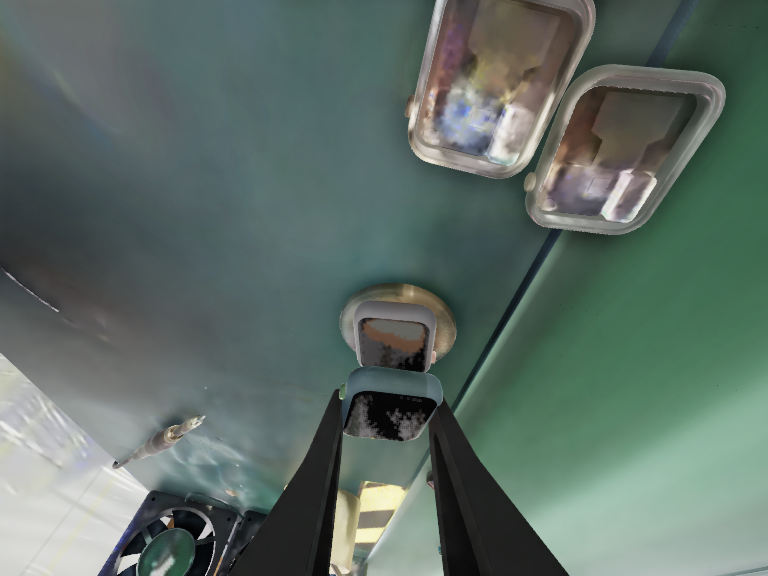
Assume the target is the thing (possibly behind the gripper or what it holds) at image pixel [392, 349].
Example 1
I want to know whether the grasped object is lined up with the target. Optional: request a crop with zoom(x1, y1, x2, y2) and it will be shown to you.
zoom(270, 290, 450, 470)
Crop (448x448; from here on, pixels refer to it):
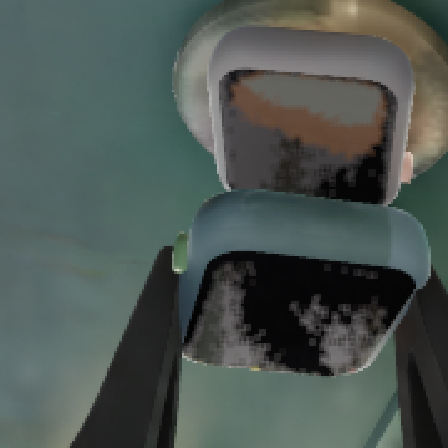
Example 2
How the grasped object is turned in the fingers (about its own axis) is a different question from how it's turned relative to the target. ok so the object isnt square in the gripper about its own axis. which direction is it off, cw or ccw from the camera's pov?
cw
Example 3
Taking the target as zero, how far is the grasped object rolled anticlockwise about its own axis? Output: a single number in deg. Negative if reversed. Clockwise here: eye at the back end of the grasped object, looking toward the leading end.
-13
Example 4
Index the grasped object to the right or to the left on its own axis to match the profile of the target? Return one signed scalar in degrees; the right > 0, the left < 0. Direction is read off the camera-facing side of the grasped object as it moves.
-13
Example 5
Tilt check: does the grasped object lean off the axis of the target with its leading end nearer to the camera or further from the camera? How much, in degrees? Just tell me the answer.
Nearer, 1°
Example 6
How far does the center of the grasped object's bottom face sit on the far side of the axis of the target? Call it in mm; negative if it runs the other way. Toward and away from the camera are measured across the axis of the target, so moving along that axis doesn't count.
3.8
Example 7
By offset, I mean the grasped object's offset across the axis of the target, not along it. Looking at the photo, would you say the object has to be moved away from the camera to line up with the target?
No
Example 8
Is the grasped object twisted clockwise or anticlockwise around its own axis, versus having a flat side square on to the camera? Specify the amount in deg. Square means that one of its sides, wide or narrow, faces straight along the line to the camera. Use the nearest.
Clockwise, 13°
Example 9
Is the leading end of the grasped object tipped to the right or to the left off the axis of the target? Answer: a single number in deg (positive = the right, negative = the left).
-8
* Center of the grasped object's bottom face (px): [291, 268]
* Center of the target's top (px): [305, 148]
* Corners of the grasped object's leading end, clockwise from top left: [201, 179], [440, 210], [360, 336], [167, 316]
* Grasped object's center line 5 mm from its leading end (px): [291, 296]
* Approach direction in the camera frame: [0.14, -0.64, 0.76]
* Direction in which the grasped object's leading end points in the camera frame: [0.00, -0.66, 0.75]
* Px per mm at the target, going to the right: 5.4
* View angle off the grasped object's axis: 61°
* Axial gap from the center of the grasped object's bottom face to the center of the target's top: 22.2 mm
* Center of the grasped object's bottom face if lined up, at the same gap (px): [290, 255]
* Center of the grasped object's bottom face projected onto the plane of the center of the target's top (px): [306, 161]
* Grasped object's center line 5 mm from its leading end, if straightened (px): [287, 296]
